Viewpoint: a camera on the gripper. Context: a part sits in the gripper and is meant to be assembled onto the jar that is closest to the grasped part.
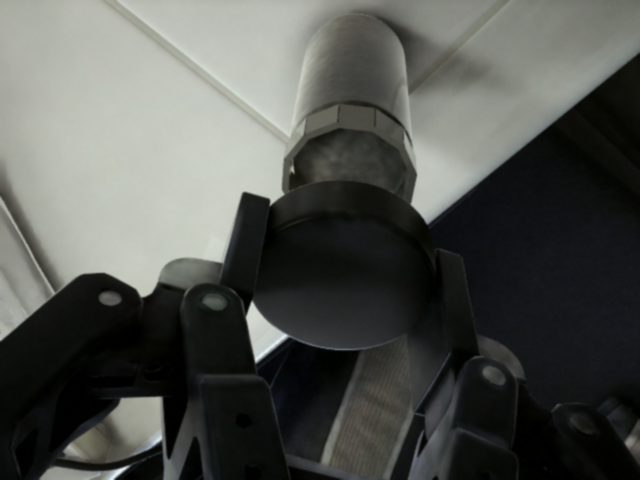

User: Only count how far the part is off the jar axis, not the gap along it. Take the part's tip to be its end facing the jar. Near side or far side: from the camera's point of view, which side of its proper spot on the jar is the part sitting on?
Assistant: Near side
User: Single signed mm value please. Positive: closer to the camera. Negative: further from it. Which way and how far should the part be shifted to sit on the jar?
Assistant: -1.9
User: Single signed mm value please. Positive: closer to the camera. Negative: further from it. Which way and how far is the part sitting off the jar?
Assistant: 1.9
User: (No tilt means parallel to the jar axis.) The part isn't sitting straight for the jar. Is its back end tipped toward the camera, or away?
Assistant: Away
